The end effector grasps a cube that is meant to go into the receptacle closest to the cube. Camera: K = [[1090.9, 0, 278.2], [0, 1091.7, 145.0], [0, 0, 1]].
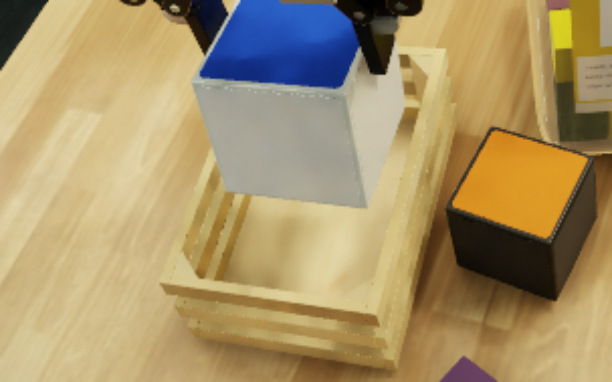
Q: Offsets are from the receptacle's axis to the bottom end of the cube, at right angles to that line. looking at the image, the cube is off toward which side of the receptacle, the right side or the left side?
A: the right side
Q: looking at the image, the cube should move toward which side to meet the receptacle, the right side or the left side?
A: the left side
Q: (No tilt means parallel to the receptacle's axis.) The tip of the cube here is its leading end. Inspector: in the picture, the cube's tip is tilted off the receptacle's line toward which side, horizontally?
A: Left
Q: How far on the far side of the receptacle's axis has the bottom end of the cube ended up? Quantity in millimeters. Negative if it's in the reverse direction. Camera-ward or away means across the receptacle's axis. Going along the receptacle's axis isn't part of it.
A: -10.6
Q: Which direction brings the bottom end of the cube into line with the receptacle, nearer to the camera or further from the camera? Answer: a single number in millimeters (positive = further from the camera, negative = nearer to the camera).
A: 10.6
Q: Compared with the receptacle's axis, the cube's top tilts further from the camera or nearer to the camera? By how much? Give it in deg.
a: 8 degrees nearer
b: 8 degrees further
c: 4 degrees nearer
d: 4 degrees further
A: b
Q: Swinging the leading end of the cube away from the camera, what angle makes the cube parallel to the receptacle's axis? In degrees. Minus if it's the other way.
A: 8
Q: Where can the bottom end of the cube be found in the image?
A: (317, 148)
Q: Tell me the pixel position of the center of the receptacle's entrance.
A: (308, 160)
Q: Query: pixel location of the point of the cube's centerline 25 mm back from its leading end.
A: (309, 110)
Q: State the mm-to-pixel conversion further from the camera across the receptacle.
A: 1.6
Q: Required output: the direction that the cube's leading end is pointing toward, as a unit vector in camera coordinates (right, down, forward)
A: [0.19, 0.71, 0.68]
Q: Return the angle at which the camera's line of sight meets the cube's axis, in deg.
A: 47
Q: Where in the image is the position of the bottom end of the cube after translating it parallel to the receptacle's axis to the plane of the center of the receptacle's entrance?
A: (326, 171)
